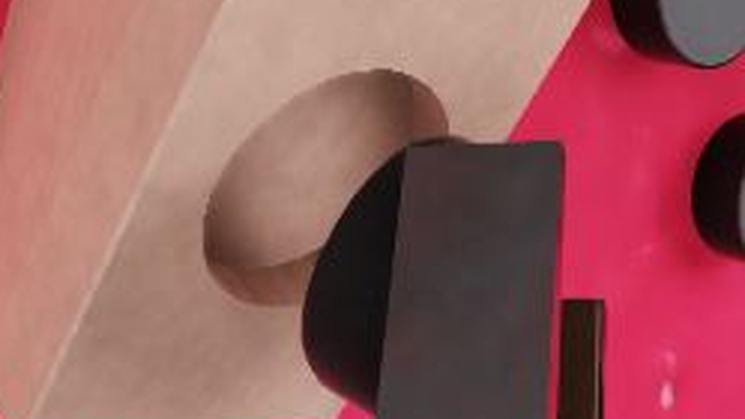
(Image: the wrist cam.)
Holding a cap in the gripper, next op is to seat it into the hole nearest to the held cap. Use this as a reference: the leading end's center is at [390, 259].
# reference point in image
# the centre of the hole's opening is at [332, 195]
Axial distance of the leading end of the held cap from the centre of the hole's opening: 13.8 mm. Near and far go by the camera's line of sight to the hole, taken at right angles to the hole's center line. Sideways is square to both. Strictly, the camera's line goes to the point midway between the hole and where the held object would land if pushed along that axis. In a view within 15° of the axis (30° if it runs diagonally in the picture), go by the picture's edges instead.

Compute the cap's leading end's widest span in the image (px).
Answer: 281 px
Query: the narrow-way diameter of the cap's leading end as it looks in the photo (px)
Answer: 124 px
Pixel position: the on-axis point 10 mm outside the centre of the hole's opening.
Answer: [374, 242]
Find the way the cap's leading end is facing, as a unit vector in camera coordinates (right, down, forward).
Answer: [-0.79, -0.45, 0.42]
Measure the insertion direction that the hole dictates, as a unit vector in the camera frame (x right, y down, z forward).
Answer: [-0.56, -0.62, 0.55]
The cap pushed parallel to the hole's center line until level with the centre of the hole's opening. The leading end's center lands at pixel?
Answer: [331, 194]
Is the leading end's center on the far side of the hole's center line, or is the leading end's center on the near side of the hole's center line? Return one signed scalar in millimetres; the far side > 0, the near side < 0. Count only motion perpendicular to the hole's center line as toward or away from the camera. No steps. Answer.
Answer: -0.2
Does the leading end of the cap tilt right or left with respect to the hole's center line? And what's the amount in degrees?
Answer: left, 16 degrees
